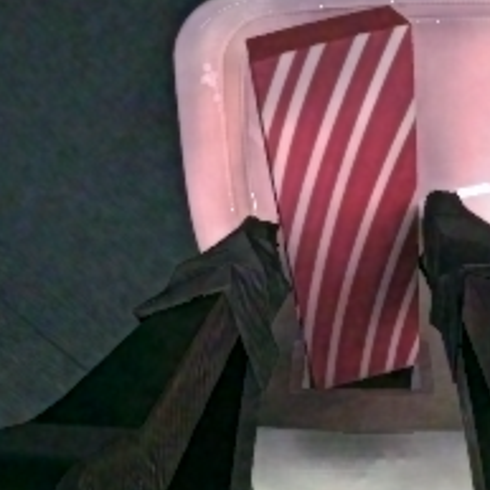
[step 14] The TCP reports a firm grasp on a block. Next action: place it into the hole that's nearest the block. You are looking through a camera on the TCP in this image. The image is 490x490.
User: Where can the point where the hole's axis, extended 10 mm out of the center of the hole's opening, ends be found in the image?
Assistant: (363, 337)
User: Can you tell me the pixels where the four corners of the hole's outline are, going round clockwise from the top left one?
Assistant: (306, 345), (416, 346), (421, 389), (302, 388)
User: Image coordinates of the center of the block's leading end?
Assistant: (362, 360)
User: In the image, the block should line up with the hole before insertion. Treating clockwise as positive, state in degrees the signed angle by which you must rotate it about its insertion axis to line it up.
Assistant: +15°
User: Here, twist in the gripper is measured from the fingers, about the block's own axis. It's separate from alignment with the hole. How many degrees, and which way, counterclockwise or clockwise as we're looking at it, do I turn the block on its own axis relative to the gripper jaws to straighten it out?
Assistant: 15 degrees clockwise
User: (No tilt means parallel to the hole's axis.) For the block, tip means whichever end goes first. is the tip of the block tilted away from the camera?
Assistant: yes
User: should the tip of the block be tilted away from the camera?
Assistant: no
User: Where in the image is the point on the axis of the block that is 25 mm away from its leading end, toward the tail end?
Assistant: (352, 281)
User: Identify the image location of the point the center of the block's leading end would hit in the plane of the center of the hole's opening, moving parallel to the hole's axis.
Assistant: (361, 365)
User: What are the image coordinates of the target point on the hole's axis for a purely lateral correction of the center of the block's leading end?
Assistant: (362, 361)
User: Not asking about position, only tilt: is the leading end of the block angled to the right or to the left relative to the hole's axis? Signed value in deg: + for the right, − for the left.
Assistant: +6
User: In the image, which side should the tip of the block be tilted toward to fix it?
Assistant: Left
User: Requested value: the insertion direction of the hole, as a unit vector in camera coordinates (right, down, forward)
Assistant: [0.00, 0.81, 0.59]
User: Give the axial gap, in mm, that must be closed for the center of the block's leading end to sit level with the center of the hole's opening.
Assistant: 1.9 mm
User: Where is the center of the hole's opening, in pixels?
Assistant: (361, 367)
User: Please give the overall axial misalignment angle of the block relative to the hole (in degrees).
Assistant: 6°
